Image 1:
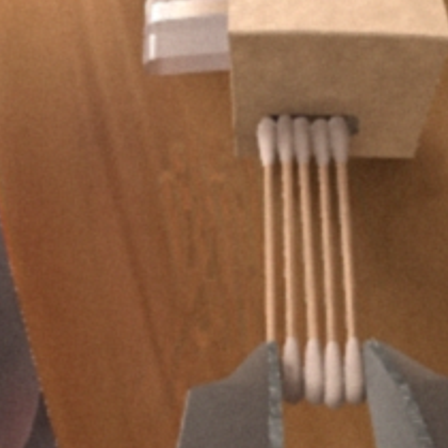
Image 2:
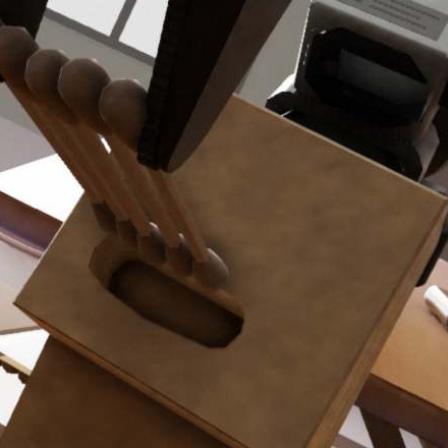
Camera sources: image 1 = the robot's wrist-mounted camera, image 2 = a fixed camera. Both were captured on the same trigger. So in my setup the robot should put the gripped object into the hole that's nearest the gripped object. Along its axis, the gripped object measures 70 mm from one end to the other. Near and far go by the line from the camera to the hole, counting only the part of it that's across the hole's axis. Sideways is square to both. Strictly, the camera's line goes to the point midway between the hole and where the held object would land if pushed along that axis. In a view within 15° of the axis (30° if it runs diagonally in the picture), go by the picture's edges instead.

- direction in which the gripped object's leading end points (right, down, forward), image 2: [0.24, 0.31, 0.92]

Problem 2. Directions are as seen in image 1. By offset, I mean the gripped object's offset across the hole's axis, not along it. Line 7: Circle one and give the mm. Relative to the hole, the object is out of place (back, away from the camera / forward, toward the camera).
Forward, toward the camera, 5 mm
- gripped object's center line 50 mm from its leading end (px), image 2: [89, 133]

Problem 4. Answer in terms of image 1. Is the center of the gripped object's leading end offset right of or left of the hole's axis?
left

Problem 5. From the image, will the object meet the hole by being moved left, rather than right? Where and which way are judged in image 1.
No
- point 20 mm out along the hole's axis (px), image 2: [140, 256]
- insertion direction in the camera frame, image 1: [-0.01, -0.95, 0.31]
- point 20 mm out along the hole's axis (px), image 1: [316, 194]
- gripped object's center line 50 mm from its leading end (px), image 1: [312, 313]

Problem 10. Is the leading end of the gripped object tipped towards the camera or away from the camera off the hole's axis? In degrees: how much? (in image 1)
towards, 1°
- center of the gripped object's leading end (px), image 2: [165, 255]
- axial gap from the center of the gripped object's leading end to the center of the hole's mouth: 1 mm
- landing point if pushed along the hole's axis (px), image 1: [303, 114]
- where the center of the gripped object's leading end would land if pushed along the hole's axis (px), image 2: [166, 257]
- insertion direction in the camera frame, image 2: [0.23, 0.32, 0.92]
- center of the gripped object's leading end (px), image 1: [303, 117]
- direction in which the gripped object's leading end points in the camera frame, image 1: [-0.01, -0.96, 0.30]

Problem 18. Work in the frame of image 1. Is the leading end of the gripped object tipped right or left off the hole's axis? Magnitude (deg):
right, 1°

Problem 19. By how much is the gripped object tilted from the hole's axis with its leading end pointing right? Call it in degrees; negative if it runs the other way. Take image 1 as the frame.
1
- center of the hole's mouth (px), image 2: [163, 292]
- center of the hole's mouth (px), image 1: [312, 126]
